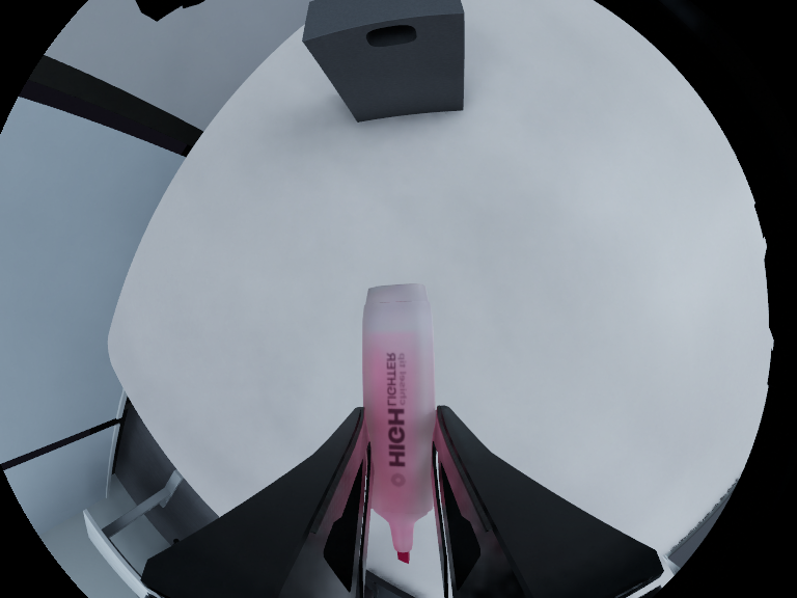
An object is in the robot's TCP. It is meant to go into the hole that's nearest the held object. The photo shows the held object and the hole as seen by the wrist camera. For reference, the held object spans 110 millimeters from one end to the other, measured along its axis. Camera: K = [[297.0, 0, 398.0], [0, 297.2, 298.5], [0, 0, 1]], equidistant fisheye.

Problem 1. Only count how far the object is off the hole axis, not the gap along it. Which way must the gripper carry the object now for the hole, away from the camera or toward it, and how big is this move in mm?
Away from the camera, 15.7 mm.
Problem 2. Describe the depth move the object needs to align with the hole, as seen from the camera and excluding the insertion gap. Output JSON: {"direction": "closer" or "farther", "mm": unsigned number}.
{"direction": "farther", "mm": 15.7}
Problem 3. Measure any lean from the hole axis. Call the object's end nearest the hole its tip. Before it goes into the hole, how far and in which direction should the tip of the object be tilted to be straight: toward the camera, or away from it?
13° toward the camera
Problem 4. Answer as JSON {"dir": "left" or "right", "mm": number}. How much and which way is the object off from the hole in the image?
{"dir": "left", "mm": 3.0}
